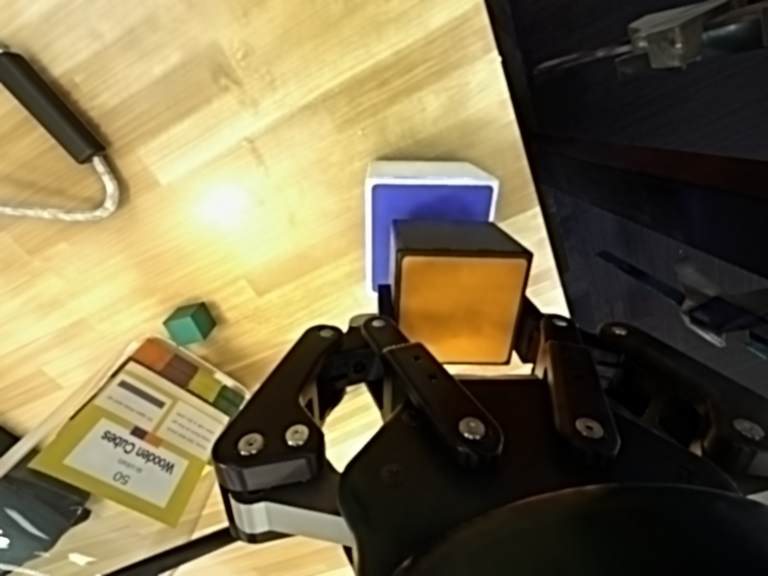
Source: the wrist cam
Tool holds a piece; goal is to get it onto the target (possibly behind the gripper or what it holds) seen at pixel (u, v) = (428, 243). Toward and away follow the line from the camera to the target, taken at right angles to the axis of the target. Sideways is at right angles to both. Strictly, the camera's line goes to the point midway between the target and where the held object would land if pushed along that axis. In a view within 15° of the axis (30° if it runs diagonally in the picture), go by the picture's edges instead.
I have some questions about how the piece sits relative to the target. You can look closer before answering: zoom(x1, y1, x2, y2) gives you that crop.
zoom(320, 110, 560, 350)
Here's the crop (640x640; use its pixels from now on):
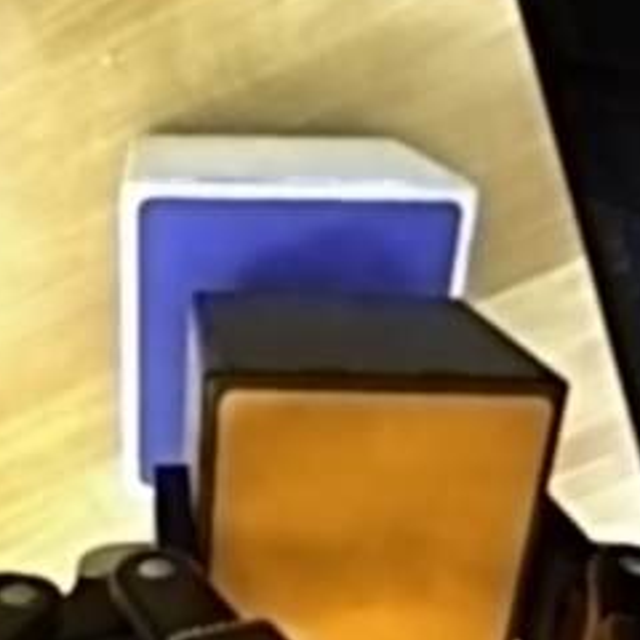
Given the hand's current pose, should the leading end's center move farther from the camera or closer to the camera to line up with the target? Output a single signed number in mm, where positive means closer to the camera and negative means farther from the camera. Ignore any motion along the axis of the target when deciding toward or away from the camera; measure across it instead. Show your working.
Leading end at [314, 419], target at [289, 354]
Gap along the axis ≈ 9.8 mm
Pushed straight on, it lands at [307, 401]
Its miss has a component of 49.9 px farther from the camera
Scale that way ≈ 4.26 px/mm
Offset = 49.9 / 4.26 = 11.7 mm
=> 11.7
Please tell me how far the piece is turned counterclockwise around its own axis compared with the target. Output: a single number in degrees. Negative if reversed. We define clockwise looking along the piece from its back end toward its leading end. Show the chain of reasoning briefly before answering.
Across its leading end, its midline runs from [186, 416] to [441, 422]
Matched to the target, that would run from [186, 418] to [442, 420]
So it's rolled about 1° clockwise
=> -1
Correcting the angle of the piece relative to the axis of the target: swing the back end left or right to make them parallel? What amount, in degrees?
Left, 1°
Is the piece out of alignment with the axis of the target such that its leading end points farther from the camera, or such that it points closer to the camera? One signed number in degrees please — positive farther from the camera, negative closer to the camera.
3
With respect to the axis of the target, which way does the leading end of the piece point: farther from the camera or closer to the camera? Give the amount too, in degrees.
Farther, 3°
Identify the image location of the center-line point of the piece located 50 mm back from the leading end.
[363, 529]
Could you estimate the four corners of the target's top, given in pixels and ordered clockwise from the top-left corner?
[121, 180], [482, 185], [430, 501], [124, 499]
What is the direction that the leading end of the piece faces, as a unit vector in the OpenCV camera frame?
[-0.01, -0.41, 0.91]
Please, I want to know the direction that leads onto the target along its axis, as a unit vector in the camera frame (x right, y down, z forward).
[-0.01, -0.46, 0.89]
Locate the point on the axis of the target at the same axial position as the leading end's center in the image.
[295, 371]
